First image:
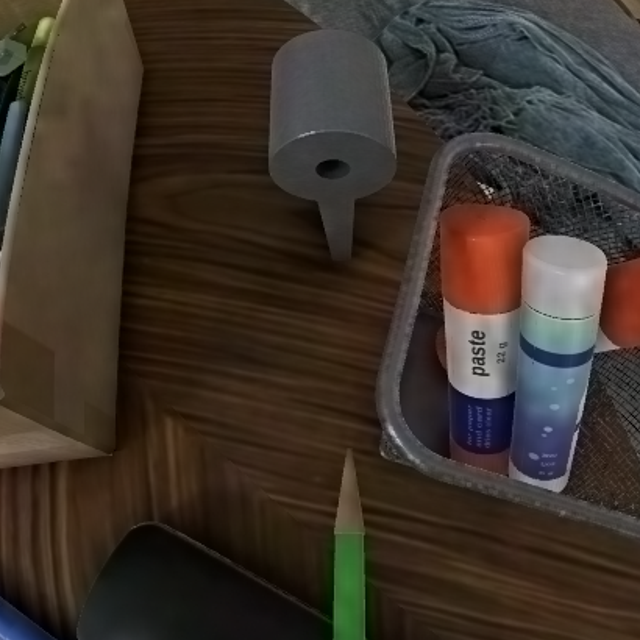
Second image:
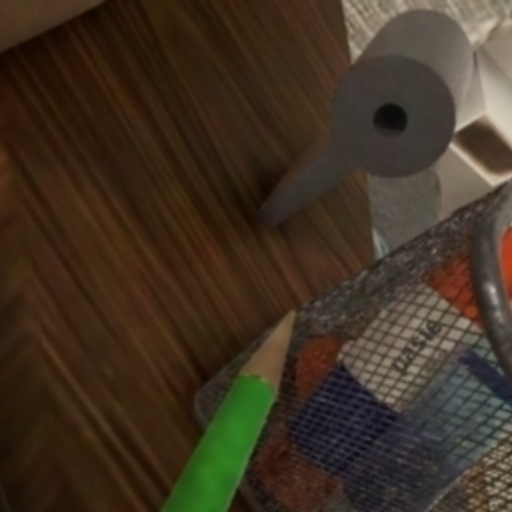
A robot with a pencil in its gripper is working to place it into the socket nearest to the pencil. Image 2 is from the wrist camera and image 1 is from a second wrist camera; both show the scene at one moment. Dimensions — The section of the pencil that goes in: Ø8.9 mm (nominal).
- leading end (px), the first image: (349, 448)
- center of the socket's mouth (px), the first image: (332, 169)
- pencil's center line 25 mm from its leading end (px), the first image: (349, 533)
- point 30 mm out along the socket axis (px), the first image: (335, 243)
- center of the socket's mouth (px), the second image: (390, 120)
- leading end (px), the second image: (293, 312)
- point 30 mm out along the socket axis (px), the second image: (369, 161)
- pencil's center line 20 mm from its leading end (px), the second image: (262, 373)
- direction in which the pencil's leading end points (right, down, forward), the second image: [0.32, -0.61, 0.73]
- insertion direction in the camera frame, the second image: [0.35, -0.64, 0.68]
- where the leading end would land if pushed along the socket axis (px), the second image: (385, 134)
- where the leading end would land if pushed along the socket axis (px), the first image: (340, 176)

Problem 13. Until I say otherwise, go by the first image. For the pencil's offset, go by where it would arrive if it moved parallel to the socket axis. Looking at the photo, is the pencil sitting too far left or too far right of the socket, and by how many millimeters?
Too far right, 3 mm

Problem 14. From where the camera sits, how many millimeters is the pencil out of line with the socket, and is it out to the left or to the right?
3 mm, to the right

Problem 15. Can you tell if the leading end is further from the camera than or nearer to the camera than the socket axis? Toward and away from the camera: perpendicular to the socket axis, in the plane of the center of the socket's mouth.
further

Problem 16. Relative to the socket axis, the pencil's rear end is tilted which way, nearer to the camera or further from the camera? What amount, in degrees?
3.6° nearer
